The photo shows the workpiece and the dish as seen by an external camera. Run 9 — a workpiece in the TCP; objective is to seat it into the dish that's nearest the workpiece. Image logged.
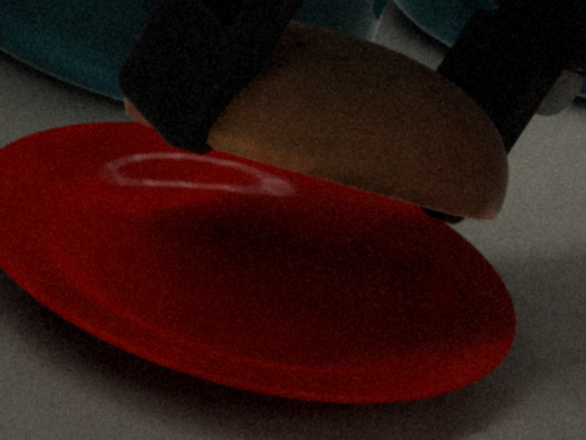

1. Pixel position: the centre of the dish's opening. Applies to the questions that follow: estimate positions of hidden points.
[265, 246]
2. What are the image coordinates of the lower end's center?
[309, 172]
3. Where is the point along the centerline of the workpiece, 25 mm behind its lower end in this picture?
[349, 35]
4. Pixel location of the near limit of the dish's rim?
[232, 359]
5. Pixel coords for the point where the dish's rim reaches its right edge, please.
[491, 309]
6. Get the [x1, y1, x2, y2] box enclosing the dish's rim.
[21, 141, 488, 376]
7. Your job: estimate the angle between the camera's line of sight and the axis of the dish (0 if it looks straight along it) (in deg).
65°
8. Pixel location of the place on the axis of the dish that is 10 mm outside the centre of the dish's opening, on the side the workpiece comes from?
[279, 197]
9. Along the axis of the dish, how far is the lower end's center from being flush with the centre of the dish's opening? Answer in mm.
16.4 mm
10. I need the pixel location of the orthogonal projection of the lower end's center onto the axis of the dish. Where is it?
[288, 165]
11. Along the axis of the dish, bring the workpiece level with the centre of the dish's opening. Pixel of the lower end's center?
[286, 252]
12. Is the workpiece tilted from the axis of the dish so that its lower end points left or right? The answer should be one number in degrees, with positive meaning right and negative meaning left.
-1
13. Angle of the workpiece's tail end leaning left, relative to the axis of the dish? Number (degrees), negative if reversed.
-1
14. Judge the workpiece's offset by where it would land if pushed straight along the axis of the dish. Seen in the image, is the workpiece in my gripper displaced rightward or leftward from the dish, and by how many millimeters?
Rightward, 4.0 mm
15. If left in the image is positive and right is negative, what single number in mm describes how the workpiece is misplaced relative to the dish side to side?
-4.0 mm
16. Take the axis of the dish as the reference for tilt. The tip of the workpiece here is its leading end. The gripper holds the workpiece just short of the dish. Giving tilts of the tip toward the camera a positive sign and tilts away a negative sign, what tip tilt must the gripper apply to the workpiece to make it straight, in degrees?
-20°
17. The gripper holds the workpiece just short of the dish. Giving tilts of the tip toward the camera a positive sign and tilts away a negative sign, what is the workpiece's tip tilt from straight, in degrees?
+20°
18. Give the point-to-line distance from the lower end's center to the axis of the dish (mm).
4.0 mm
